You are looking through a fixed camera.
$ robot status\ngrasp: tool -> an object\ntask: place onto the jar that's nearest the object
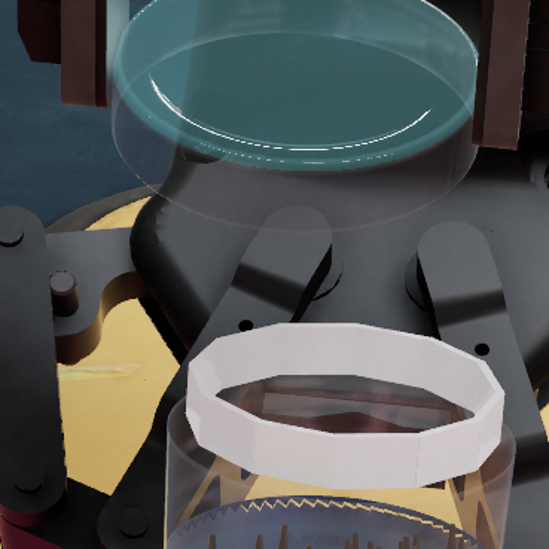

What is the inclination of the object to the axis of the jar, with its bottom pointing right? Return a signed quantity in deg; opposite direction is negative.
1
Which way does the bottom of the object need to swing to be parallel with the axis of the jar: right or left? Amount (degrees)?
1° left
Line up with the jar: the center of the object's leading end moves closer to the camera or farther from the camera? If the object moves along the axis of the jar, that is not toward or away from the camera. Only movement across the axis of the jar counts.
farther
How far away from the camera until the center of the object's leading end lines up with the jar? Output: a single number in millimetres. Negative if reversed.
2.8
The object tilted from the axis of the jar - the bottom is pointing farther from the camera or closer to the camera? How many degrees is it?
15° farther
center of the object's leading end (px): [295, 129]
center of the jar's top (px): [347, 377]
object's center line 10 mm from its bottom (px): [298, 72]
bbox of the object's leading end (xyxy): [111, 31, 477, 234]
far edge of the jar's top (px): [349, 321]
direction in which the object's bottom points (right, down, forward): [-0.07, 0.80, 0.60]
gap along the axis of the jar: 40.1 mm
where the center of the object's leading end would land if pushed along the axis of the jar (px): [278, 379]
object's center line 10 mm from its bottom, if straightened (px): [300, 65]
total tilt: 15°
